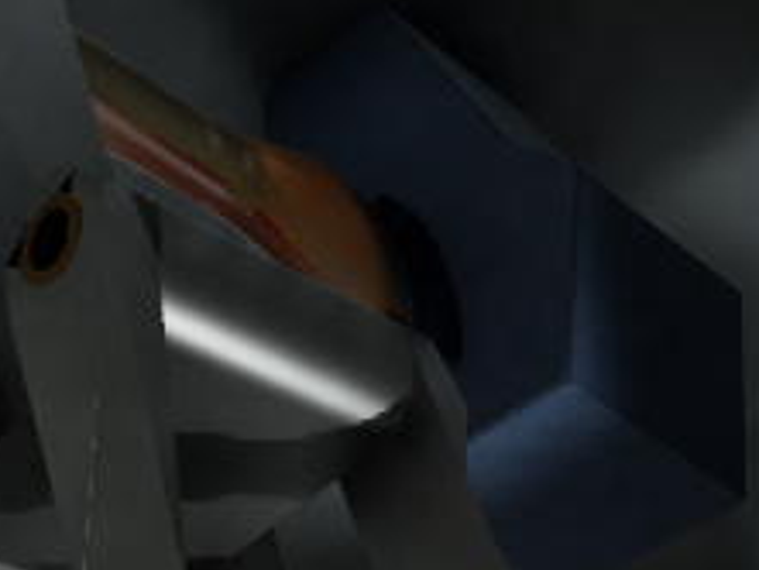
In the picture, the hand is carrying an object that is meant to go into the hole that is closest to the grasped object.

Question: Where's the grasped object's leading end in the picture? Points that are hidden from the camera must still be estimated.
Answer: (395, 275)
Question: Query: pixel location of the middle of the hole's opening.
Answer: (410, 281)
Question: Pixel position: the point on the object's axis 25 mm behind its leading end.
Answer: (272, 201)
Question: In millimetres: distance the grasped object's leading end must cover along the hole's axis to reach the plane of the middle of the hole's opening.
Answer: 3.0 mm
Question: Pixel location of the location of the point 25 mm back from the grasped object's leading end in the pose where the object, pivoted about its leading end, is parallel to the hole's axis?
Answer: (281, 199)
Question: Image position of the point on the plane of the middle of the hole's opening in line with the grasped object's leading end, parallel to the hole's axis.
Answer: (408, 284)
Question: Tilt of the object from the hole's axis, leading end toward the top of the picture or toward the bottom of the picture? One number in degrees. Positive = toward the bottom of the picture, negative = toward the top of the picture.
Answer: -2
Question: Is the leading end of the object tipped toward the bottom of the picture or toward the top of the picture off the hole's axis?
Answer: Up
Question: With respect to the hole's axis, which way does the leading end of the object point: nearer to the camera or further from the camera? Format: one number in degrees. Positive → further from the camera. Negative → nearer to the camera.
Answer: -4
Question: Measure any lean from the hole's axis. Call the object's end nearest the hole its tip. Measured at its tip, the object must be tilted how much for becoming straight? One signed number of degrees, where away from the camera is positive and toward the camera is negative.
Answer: +4°
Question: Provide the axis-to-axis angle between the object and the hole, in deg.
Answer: 5°
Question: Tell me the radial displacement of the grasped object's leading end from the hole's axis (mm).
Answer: 0.4 mm
